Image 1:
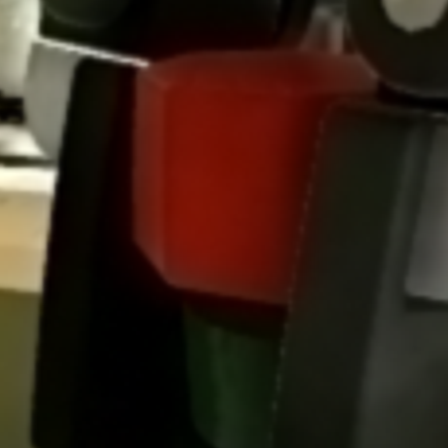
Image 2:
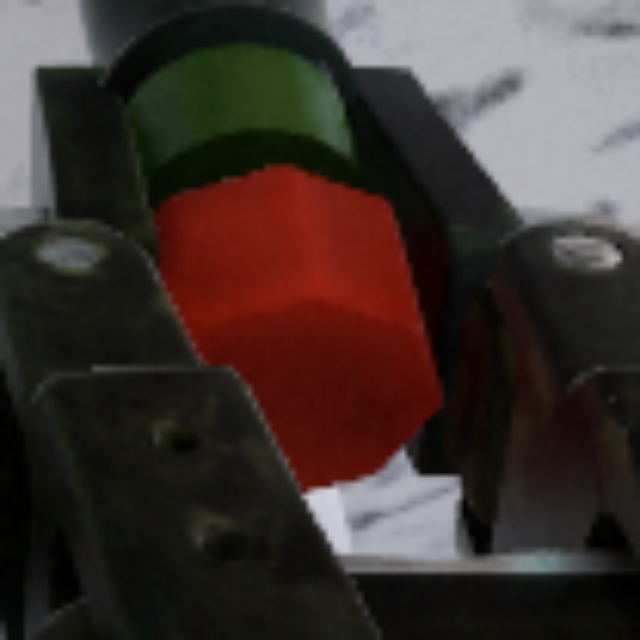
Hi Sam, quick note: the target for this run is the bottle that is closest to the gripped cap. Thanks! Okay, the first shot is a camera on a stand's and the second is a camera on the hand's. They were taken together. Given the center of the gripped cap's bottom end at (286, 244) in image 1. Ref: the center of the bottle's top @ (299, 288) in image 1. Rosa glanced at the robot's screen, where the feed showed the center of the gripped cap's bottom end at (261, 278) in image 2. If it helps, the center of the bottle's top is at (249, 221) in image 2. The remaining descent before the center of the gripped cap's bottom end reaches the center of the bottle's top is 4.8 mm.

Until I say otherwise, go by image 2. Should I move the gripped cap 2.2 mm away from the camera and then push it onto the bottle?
No. That move goes the wrong way. Move the gripped cap 2.2 mm towards the camera. Then guide it straight on.
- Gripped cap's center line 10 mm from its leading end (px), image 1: (285, 124)
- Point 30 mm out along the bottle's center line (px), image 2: (313, 500)
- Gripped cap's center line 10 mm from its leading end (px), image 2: (281, 364)
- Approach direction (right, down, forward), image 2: [-0.01, -0.63, 0.78]
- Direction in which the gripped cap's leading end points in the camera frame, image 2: [-0.01, -0.62, 0.78]
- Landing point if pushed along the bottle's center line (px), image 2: (252, 239)
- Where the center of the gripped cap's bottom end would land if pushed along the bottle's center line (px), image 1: (287, 298)
